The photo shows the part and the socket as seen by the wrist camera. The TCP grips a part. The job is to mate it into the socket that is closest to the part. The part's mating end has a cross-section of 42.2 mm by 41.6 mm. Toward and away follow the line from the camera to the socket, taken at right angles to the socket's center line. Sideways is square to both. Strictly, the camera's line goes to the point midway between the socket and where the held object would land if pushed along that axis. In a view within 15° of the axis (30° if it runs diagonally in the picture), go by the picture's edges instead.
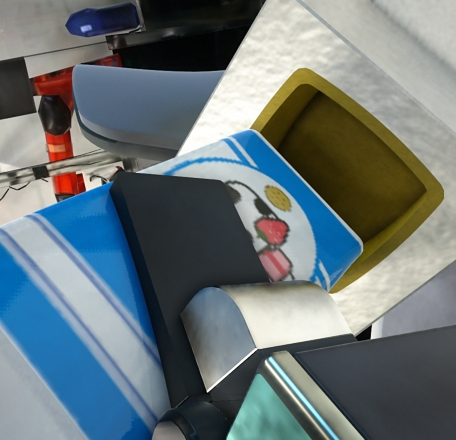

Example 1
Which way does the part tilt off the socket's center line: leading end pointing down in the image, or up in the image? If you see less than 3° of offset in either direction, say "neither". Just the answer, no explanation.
neither

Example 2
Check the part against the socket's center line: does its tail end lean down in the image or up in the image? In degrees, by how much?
Up, 1°

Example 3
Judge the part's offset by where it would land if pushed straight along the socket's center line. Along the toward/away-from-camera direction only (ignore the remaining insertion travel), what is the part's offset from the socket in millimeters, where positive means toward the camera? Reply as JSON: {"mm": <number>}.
{"mm": -12.5}

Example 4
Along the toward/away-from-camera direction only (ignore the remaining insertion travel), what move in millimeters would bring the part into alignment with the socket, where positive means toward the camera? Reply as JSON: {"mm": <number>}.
{"mm": 12.5}

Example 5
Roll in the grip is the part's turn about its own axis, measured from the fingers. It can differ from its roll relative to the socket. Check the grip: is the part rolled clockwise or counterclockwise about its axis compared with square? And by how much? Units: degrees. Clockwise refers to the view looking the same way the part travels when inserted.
Clockwise, 2°

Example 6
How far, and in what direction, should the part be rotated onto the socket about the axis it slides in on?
2 degrees counterclockwise

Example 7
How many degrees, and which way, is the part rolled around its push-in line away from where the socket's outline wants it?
2° clockwise.

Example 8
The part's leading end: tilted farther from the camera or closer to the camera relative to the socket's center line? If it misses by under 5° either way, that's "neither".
neither
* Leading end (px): x=265, y=229
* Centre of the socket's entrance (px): x=317, y=189
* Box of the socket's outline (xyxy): [221, 70, 441, 291]
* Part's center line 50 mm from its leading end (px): x=130, y=329
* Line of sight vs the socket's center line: 30°
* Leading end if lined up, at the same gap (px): x=298, y=204
